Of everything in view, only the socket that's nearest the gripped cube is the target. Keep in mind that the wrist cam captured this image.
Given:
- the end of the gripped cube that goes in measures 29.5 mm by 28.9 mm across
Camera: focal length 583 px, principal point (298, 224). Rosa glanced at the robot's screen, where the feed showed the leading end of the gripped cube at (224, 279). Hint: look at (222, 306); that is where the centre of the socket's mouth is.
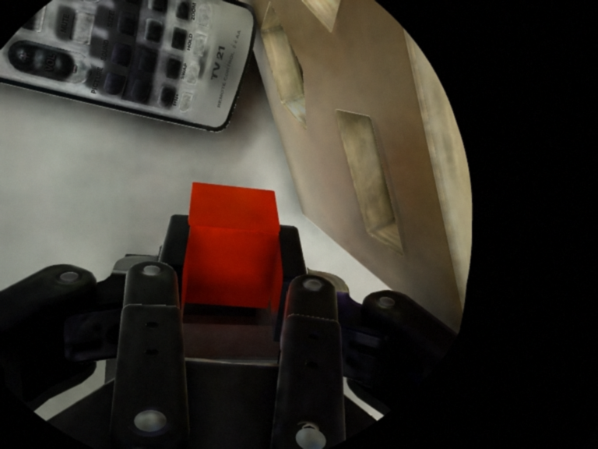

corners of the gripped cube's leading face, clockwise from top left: (185, 252), (263, 259), (267, 309), (180, 303)
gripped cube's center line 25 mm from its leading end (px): (233, 218)
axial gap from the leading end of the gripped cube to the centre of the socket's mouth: 8.9 mm
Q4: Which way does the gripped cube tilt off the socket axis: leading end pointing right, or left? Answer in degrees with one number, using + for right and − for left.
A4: -2
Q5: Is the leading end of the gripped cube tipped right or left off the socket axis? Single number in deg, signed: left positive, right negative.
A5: +2
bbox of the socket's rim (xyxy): [176, 288, 273, 325]
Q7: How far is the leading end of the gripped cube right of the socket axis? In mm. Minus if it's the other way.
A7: -0.2
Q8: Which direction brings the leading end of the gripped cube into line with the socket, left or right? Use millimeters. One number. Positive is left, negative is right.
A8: -0.2
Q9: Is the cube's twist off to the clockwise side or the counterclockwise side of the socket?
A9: clockwise
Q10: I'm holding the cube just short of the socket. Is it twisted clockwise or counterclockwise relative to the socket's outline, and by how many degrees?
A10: Clockwise, 4 degrees.
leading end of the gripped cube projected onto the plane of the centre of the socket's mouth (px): (222, 303)
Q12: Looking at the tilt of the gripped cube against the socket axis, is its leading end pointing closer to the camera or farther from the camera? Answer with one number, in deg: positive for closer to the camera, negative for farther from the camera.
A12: -17
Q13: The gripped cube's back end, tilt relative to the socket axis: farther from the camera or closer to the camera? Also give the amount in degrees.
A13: closer, 17°
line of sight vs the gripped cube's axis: 54°
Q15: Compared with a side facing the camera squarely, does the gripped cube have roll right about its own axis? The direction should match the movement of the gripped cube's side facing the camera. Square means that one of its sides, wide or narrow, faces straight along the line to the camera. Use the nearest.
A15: yes
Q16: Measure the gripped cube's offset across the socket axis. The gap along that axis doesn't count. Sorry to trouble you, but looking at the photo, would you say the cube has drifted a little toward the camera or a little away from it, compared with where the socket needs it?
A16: away
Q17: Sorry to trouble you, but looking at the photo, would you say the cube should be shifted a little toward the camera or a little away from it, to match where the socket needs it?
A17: toward
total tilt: 17°
